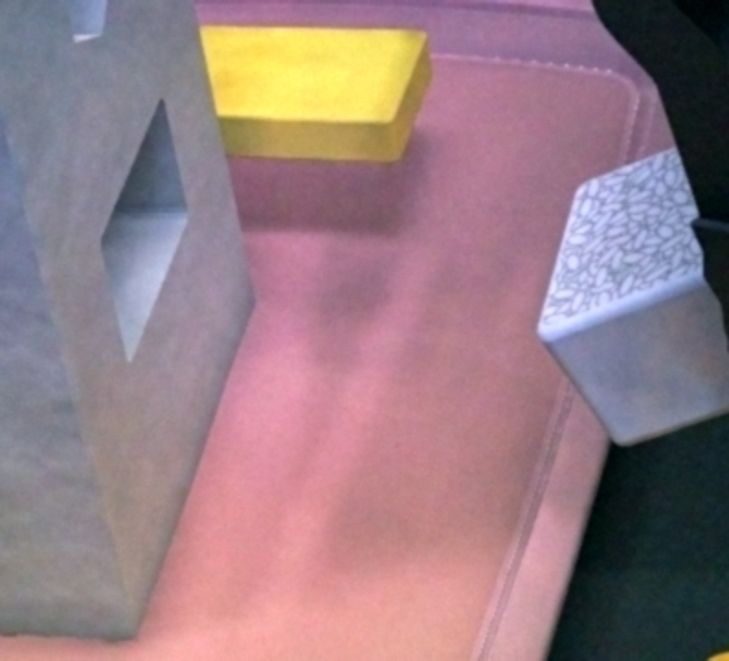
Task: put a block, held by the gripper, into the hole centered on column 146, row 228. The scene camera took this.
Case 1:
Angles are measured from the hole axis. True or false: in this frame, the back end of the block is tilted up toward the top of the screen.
True
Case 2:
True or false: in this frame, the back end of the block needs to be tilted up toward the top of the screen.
False
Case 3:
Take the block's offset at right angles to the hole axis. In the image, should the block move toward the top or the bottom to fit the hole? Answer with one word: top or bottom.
top
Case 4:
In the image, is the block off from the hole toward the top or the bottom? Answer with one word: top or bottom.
bottom
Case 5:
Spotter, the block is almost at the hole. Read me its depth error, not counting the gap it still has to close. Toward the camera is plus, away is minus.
+15 mm
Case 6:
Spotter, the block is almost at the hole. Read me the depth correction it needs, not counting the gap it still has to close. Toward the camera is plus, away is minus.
-15 mm
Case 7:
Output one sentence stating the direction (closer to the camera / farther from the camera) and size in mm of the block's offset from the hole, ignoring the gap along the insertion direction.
The block is 15 mm closer to the camera.
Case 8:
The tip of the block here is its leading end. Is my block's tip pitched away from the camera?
Yes.
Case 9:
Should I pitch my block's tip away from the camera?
No.
